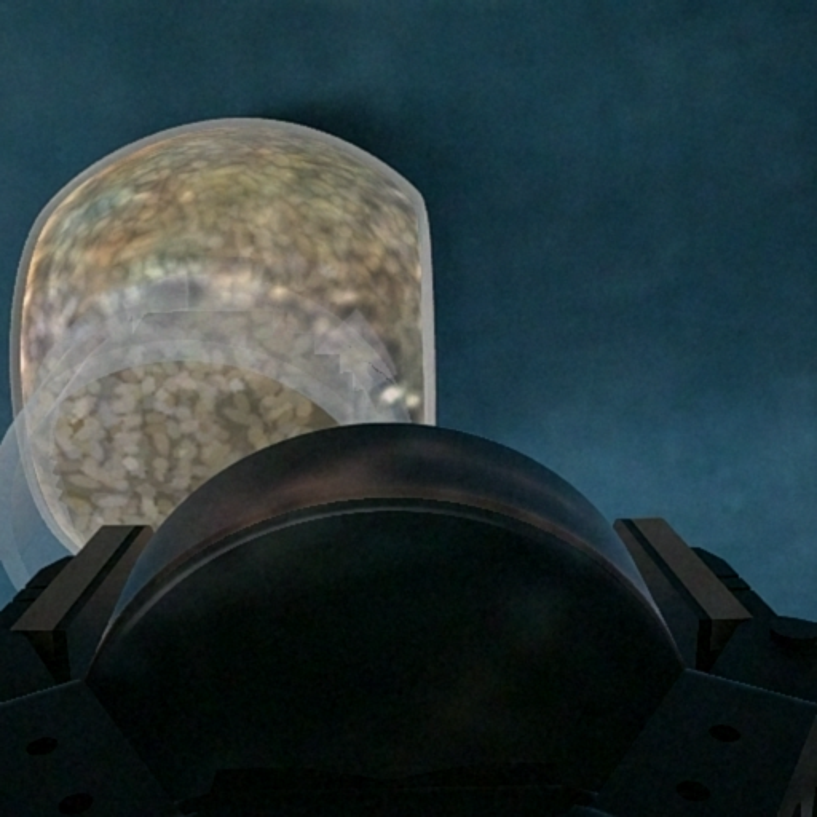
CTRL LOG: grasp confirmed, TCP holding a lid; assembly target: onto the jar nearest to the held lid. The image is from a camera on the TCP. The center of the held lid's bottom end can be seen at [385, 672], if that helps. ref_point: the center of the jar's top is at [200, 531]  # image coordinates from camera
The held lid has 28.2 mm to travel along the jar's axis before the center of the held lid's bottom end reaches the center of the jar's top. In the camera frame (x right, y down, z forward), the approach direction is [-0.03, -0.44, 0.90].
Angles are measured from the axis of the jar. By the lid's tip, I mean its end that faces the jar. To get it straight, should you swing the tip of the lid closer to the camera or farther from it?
closer

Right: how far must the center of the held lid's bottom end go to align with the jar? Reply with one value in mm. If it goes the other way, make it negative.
-27

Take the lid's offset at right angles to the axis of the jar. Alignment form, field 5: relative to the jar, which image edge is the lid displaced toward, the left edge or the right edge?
Right edge
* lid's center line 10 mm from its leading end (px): [387, 724]
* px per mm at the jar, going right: 6.9
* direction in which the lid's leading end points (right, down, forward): [-0.04, -0.33, 0.94]
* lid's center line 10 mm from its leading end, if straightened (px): [386, 732]
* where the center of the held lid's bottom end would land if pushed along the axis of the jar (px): [385, 542]
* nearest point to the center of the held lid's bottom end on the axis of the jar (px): [161, 660]
